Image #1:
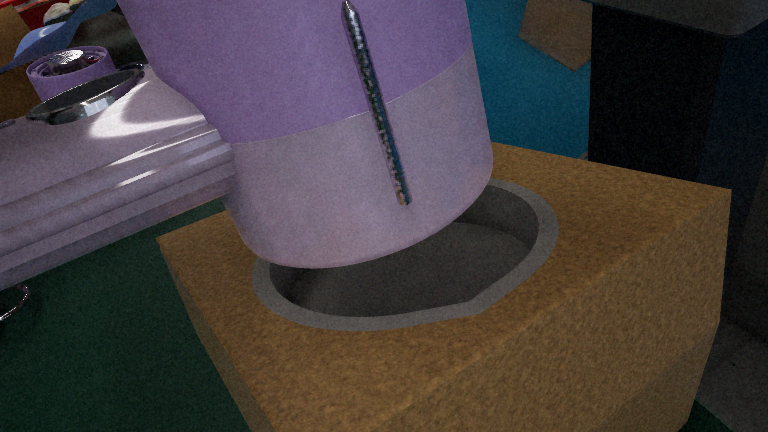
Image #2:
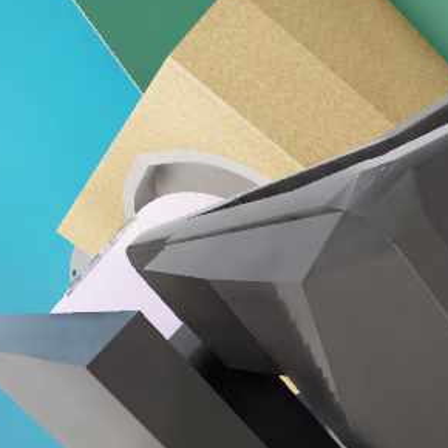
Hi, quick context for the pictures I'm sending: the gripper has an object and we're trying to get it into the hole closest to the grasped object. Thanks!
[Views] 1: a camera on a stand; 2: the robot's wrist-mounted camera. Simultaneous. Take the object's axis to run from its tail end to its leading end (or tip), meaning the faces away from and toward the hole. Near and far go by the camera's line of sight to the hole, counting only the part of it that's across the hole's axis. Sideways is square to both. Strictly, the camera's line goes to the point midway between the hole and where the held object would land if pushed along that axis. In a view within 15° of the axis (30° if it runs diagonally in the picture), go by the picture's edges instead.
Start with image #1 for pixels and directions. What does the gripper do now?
Swing the object's tail end 5° right and 7° farther from the camera, pivoting on its leading end. Shift the object 6.2 mm right. Then push it straight in.

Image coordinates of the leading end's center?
[365, 187]

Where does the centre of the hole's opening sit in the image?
[400, 234]

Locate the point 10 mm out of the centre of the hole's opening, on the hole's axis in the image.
[393, 199]

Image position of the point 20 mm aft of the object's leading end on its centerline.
[339, 113]

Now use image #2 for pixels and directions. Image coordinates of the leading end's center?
[219, 274]

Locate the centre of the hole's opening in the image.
[224, 243]

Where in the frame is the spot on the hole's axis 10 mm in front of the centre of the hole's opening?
[211, 264]

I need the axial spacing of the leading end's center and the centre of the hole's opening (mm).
14.7

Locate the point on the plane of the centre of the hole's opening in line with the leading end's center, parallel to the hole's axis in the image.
[239, 242]

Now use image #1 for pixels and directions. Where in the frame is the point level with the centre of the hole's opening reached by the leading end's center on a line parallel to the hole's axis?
[376, 239]

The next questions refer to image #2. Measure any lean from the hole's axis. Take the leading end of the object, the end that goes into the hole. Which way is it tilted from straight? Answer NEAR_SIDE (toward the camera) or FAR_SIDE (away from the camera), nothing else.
FAR_SIDE

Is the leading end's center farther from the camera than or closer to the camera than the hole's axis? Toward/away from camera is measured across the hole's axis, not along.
closer

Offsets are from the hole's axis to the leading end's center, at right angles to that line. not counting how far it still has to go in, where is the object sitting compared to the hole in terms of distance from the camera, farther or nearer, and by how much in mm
nearer, 4.9 mm
